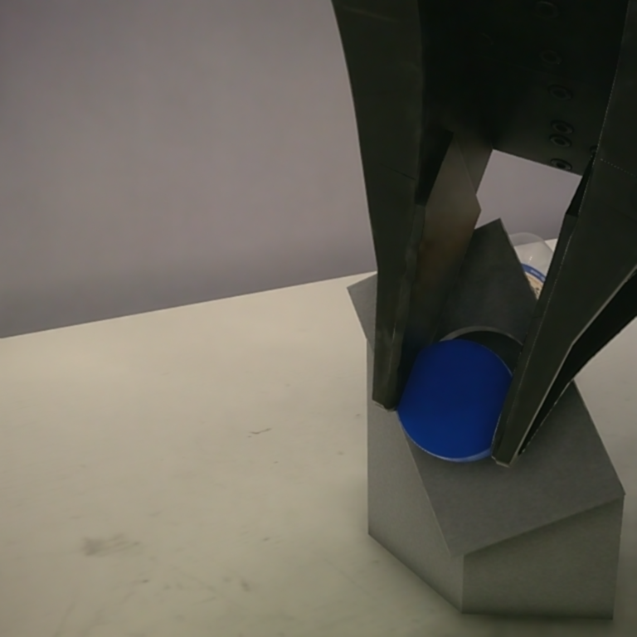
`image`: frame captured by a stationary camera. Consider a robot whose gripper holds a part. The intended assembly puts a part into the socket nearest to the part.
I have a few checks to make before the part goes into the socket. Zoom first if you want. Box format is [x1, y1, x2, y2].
[337, 280, 637, 580]
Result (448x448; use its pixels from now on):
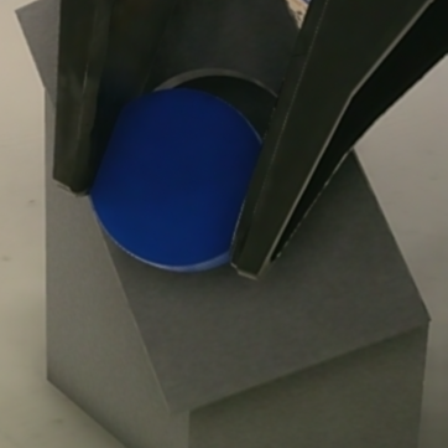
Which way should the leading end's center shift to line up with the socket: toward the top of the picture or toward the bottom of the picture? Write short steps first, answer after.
Leading end at (185, 183), socket at (210, 156)
Gap along the axis ≈ 12.3 mm
Pushed straight in, it lands at (195, 190)
Its miss has a component of 33.1 px toward the bottom of the picture
Scale that way ≈ 5.37 px/mm
Offset = 33.1 / 5.37 = 6.2 mm
Answer: up
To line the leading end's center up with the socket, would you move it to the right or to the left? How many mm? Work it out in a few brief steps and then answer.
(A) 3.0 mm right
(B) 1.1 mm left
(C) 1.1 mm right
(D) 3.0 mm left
Leading end at (185, 183), socket at (210, 156)
Gap along the axis ≈ 12.3 mm
Pushed straight in, it lands at (195, 190)
Its miss has a component of 16.0 px to the left
Scale that way ≈ 5.39 px/mm
Offset = 16.0 / 5.39 = 3.0 mm
Answer: A
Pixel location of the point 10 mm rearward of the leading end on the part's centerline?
(176, 176)
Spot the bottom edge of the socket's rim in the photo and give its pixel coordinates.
(213, 247)
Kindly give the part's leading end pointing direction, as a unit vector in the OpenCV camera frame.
[0.31, 0.21, 0.93]
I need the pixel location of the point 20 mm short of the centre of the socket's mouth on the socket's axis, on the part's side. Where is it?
(194, 142)
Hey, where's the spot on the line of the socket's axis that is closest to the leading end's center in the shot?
(200, 148)
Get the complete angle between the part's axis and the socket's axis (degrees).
1
